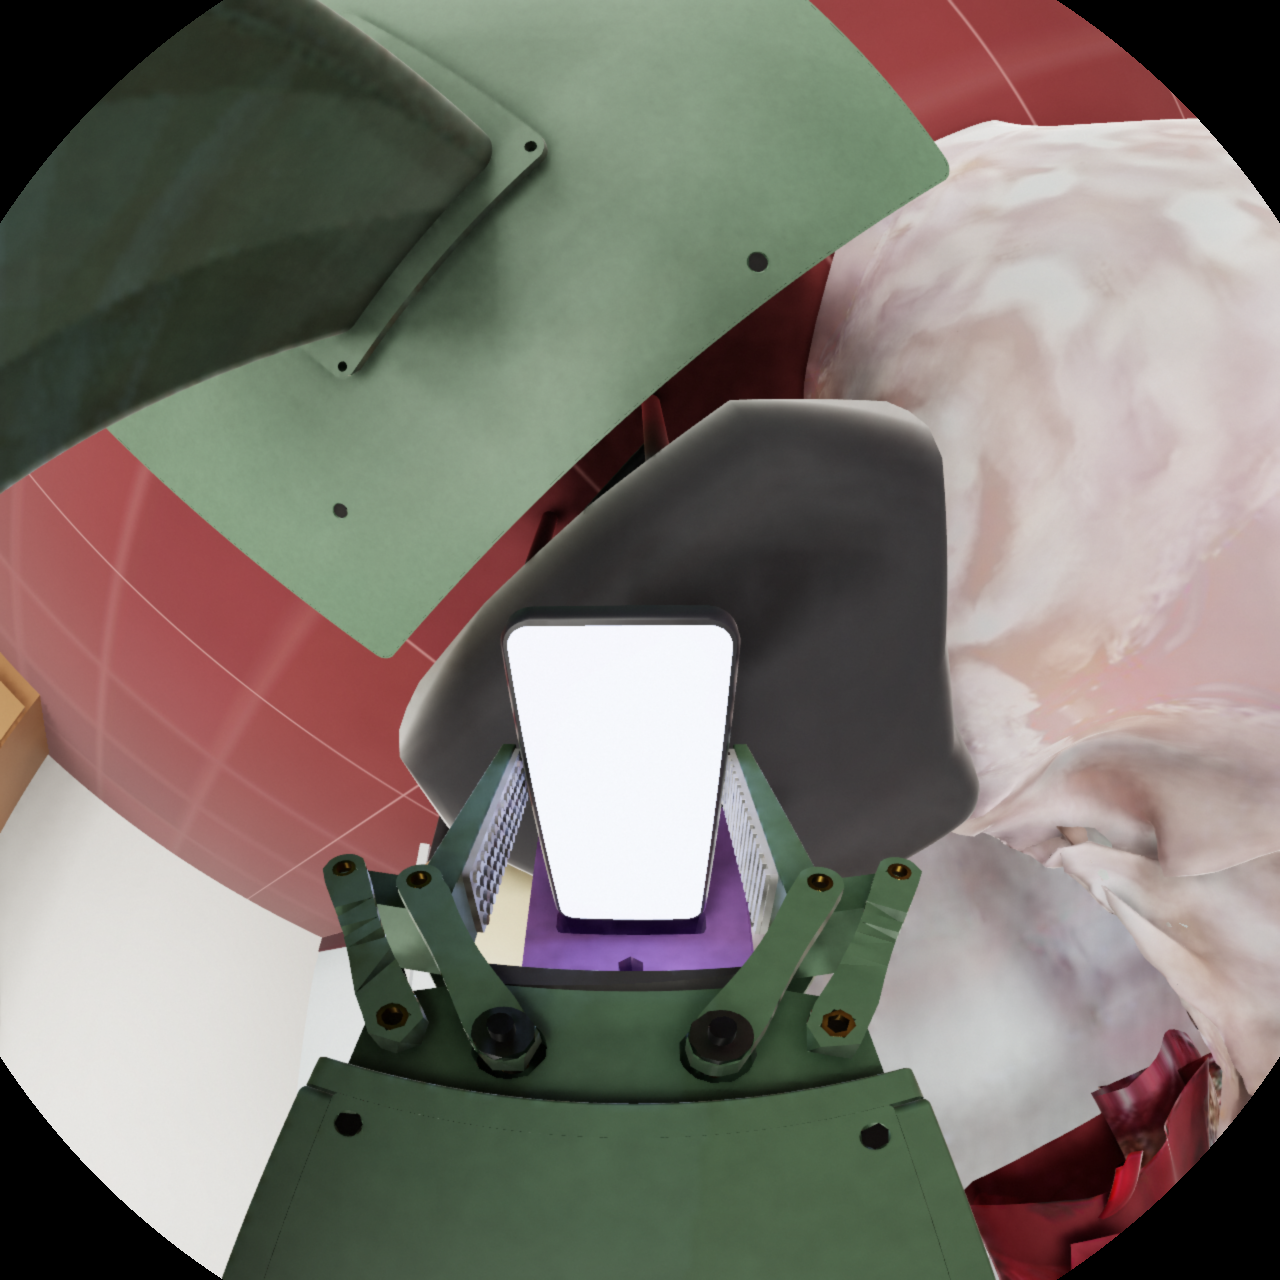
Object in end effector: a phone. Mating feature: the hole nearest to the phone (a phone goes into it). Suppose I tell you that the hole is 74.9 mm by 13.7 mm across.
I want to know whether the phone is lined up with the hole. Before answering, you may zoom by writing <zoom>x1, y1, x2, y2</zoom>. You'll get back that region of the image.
<zoom>310, 480, 880, 1050</zoom>
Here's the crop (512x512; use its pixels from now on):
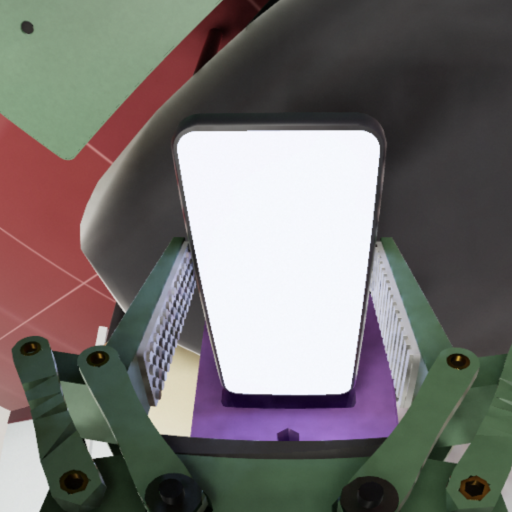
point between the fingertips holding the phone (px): x=282, y=258
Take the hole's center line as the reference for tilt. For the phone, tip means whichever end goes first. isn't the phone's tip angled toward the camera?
yes
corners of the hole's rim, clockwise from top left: x=222, y=384, x=354, y=385, x=356, y=407, x=220, y=406
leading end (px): x=288, y=390
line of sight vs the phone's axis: 29.9°
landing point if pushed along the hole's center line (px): x=288, y=397
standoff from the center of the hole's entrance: 11.4 mm
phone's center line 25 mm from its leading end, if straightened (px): x=287, y=372
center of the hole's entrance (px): x=288, y=397
